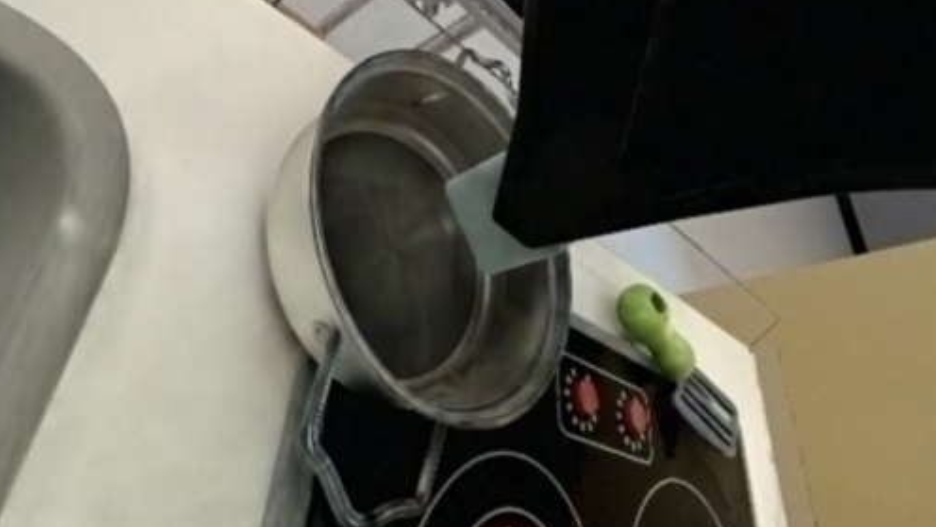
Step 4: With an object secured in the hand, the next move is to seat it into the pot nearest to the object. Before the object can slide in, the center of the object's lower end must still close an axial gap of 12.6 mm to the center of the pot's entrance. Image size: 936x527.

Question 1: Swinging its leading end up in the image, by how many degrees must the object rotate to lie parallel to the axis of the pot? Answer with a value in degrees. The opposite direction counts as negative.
2
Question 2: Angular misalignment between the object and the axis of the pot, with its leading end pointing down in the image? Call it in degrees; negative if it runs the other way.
2
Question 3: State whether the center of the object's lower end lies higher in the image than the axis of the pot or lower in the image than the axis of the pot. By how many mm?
Lower, 0.4 mm
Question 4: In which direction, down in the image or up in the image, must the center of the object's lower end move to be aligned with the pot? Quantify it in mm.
Up, 0.4 mm
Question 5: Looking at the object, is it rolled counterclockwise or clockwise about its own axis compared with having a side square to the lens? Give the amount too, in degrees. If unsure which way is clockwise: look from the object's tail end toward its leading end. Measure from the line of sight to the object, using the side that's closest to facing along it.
Counterclockwise, 4°
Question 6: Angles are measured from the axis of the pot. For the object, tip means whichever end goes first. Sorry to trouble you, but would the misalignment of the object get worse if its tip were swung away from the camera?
Yes
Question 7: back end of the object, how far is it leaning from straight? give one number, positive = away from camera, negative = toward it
-7°
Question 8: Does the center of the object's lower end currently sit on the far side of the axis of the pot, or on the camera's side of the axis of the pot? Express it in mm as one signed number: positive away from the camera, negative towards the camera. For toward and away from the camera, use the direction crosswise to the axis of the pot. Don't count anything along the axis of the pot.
-6.6
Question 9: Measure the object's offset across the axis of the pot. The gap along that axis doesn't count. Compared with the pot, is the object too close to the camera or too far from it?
Too close
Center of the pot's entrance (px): (467,222)
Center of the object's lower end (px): (489,216)
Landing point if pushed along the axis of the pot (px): (453,229)
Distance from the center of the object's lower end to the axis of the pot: 6.6 mm
